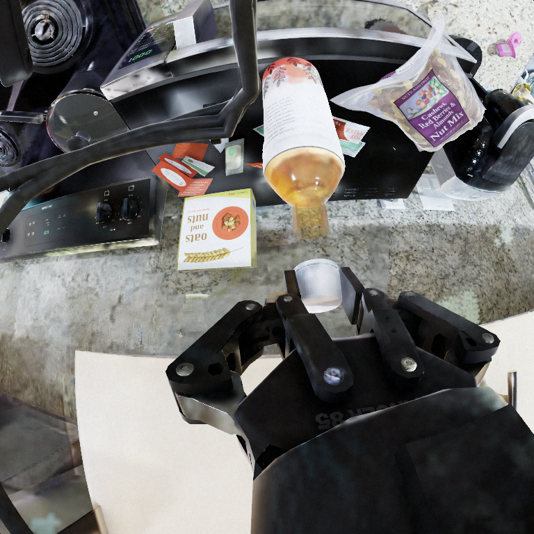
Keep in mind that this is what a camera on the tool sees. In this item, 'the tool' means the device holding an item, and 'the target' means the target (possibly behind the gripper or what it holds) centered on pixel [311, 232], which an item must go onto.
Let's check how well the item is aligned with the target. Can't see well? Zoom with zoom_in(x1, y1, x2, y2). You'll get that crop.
zoom_in(240, 190, 380, 330)
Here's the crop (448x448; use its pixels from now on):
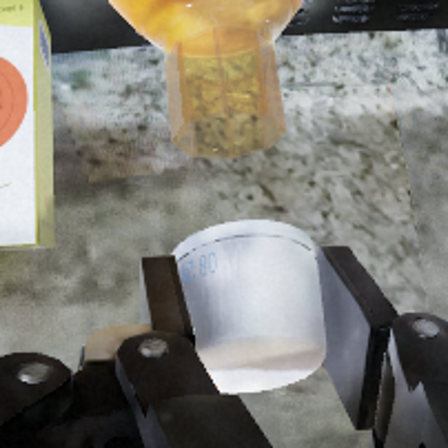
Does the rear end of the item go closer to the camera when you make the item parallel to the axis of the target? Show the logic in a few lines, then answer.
If it were straight, the item would be seen about 73° from end-on
It's seen about 61° from end-on
Its rear end leans 73 - 61 = 12° closer to the camera, so its leading end points farther from the camera
Answer: No
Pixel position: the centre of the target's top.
x=228, y=136
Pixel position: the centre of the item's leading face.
x=242, y=259
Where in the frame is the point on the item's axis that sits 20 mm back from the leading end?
x=251, y=347
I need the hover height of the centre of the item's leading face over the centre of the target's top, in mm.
28.8 mm
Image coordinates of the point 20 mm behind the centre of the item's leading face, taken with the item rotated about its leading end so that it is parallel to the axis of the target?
x=251, y=353
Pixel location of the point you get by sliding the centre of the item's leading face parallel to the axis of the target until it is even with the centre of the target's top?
x=227, y=135
